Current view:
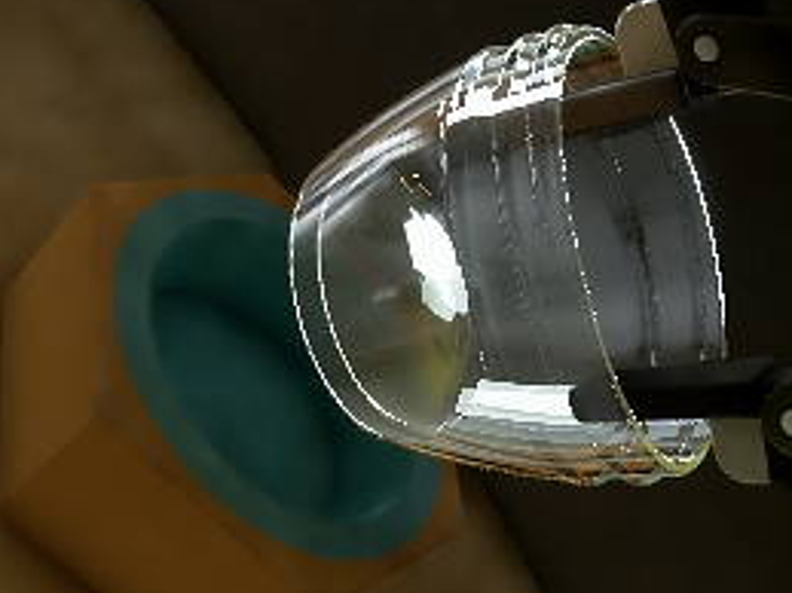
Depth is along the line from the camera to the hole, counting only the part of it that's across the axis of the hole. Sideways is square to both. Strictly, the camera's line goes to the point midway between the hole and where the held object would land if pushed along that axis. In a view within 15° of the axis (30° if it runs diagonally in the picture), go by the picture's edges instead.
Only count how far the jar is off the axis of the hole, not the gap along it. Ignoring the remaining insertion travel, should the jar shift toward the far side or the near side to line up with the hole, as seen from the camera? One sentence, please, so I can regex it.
It should shift toward the near side.

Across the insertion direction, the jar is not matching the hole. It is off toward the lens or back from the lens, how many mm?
Back from the lens, 1.9 mm.

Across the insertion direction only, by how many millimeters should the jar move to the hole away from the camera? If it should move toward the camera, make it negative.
-1.9 mm

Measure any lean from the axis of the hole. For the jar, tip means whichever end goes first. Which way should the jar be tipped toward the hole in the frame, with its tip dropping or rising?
dropping

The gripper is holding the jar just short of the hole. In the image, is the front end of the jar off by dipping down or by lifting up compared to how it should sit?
up

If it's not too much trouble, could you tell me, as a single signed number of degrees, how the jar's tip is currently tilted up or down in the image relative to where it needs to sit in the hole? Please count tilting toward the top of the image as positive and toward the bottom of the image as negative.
+20°
